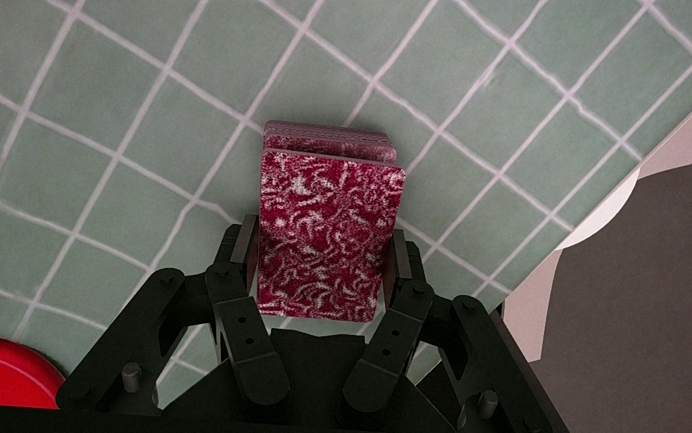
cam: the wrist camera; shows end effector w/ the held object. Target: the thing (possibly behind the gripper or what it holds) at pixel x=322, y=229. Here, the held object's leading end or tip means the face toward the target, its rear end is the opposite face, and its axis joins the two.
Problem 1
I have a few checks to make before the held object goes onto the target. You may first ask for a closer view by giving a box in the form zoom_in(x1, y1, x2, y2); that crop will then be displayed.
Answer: zoom_in(160, 50, 500, 390)
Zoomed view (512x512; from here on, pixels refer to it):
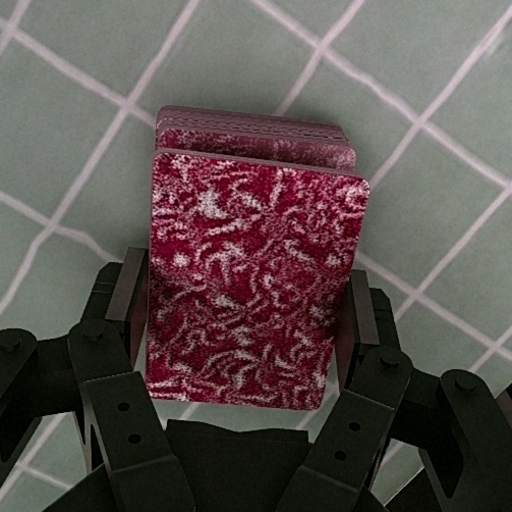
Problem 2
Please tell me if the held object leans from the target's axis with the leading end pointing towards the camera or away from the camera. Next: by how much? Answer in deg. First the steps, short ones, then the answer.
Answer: If it were straight, the held object would be seen about 29° from end-on
It's seen about 36° from end-on
Its rear end leans 36 - 29 = 7° away from the camera, so its leading end points towards the camera
Answer: towards, 7 degrees
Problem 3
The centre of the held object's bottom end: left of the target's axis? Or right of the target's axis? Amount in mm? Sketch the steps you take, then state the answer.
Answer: Leading end at (245, 290), target at (245, 270)
Gap along the axis ≈ 13.4 mm
Pushed straight on, it lands at (244, 270)
Its miss has a component of 0.4 px left
Scale that way ≈ 3.17 px/mm
Offset = 0.4 / 3.17 = 0.1 mm
Answer: left, 0.1 mm
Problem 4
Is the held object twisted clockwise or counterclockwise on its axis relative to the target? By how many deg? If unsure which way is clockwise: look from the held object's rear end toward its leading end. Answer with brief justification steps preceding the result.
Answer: Across its leading end, its midline runs from (148, 280) to (341, 300)
Matched to the target, that would run from (148, 280) to (341, 300)
So it's rolled about 0°
Answer: 0 degrees
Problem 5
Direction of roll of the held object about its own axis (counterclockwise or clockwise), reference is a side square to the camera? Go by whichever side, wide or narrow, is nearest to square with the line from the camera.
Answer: clockwise
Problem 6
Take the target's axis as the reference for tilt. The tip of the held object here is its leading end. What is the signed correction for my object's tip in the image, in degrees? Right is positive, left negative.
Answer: -5°
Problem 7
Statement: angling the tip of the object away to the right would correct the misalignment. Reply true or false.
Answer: false
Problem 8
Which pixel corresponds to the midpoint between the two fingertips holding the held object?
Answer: (245, 287)
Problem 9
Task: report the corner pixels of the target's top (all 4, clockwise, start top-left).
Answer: (157, 124), (358, 144), (316, 389), (145, 380)
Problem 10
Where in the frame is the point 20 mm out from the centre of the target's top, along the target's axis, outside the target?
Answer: (247, 301)
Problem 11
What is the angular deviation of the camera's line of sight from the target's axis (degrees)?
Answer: 27 degrees
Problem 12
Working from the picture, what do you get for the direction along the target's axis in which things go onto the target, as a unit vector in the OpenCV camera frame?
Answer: [-0.07, -0.43, 0.90]
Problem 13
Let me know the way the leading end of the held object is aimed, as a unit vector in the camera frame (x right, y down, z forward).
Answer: [0.00, -0.54, 0.84]
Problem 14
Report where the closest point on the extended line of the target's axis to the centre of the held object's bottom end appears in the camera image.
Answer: (246, 290)
